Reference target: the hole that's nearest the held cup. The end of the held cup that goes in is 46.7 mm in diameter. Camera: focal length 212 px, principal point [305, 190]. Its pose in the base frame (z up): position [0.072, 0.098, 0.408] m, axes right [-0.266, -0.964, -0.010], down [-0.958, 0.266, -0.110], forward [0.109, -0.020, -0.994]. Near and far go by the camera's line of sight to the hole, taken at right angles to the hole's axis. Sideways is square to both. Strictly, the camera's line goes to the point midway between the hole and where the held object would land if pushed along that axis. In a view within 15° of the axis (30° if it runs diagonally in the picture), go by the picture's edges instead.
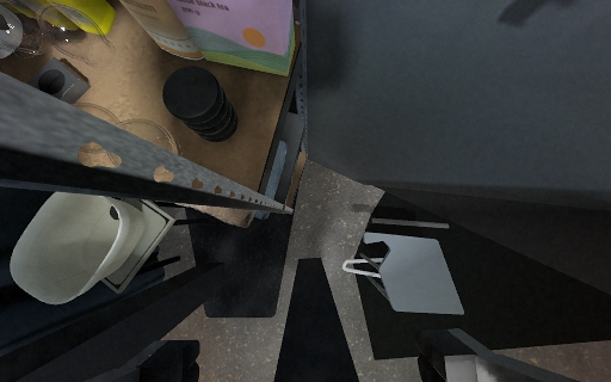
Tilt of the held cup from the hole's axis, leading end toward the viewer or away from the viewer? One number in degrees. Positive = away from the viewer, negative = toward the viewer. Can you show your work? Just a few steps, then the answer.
If it were straight, the held cup would be seen about 59° from end-on
It's seen about 64° from end-on
Its back end leans 64 - 59 = 5° away from the viewer, so its leading end points toward the viewer
Final answer: -5

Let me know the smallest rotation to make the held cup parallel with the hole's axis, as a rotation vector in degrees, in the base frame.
[3, -4, 0]

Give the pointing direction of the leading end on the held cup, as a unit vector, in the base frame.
[-0.07, -0.06, -1.00]

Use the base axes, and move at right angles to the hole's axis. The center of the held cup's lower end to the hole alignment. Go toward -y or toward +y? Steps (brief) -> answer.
Move toward the bottom of the picture ≈ 33.9 mm, along [-0.71, 0.70, 0.00]
Move away from the viewer ≈ 11.2 mm, along [0.70, 0.71, 0.00]
y: 33.9 × 0.7 + 11.2 × 0.71 = 31.7 mm
Final answer: +y

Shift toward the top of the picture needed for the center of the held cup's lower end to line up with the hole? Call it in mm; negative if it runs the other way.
-33.9

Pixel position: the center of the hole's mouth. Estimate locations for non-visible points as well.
[51, 81]

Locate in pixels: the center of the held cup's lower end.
[30, 46]

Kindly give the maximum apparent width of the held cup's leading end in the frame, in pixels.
30

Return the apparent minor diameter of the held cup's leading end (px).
22

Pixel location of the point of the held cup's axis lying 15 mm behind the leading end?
[16, 37]

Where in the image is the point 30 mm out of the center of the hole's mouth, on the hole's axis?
[29, 70]

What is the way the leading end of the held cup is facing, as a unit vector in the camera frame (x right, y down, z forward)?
[0.08, 0.16, 0.98]

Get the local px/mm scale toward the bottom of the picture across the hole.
0.6

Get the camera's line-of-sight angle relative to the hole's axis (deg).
56

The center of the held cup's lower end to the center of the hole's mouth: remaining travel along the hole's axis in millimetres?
52.2 mm

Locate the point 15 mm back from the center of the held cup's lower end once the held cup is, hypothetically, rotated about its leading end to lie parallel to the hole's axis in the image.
[16, 38]

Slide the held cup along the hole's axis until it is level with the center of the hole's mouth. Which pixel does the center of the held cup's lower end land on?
[68, 69]
